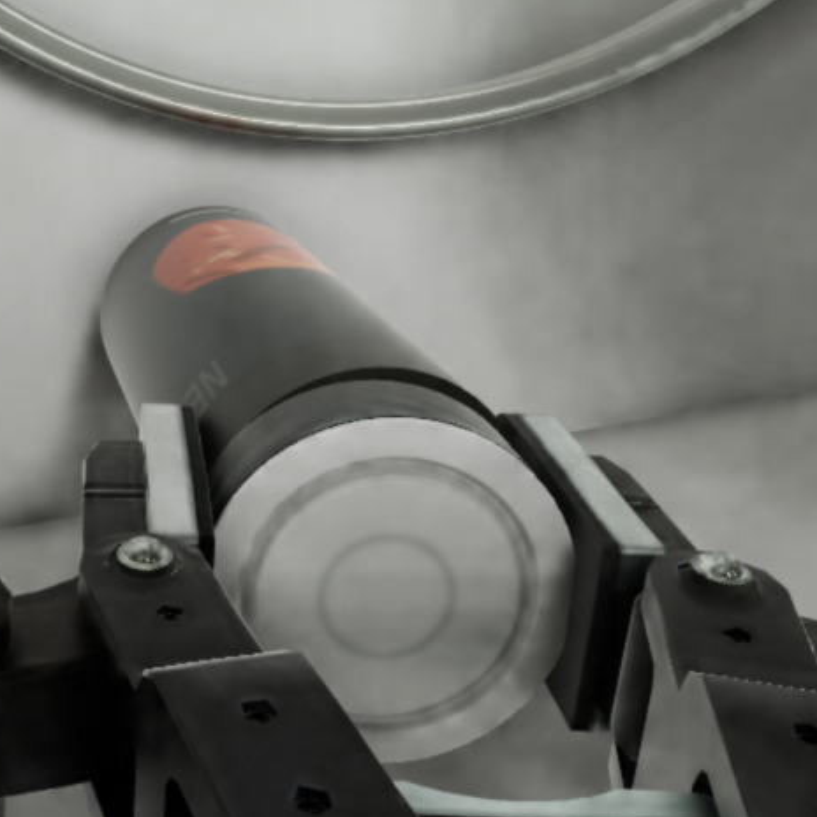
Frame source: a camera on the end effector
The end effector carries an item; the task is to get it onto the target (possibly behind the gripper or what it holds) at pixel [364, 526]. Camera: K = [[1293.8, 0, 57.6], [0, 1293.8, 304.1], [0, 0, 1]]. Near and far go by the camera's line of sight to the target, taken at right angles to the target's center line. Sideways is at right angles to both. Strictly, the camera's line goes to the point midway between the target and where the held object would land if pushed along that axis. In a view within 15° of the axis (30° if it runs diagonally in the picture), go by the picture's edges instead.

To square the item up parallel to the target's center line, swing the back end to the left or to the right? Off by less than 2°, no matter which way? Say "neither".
Right

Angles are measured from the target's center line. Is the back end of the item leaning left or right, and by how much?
Left, 5°

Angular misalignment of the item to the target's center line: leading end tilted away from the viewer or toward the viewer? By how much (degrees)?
Away, 6°

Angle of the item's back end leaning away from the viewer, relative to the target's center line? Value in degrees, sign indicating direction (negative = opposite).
-6
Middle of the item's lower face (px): [362, 545]
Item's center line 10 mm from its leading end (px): [381, 585]
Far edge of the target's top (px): [447, 642]
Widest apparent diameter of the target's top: 339 px
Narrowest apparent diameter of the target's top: 293 px
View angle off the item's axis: 28°
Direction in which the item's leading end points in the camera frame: [0.02, -0.25, 0.97]
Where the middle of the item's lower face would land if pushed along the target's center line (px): [350, 528]
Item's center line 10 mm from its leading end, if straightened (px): [392, 588]
